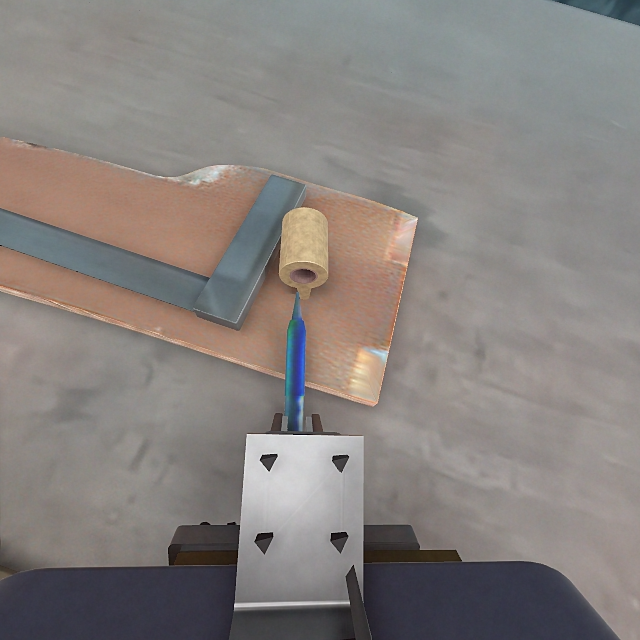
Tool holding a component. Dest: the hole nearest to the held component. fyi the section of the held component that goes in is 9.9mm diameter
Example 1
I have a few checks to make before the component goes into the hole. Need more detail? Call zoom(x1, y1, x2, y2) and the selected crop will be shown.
zoom(240, 240, 350, 350)
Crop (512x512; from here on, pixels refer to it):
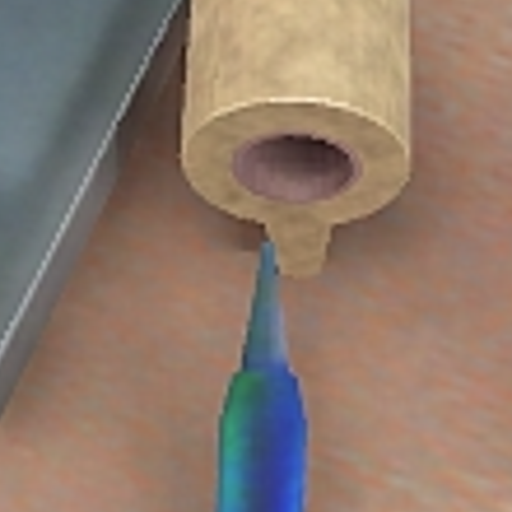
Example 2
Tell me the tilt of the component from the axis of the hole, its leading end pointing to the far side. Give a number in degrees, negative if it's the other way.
-12.3
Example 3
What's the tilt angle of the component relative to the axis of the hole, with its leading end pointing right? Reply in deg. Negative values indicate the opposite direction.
-0.3
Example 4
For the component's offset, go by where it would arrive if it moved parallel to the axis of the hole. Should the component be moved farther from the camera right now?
No
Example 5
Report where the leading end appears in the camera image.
(268, 243)
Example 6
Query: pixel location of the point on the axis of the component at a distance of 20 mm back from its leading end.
(263, 389)
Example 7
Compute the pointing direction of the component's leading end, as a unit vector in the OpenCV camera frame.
[0.01, -0.97, 0.23]
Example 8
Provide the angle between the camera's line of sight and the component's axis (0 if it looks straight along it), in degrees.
71.9
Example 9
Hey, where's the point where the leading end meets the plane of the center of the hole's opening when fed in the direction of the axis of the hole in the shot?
(270, 179)
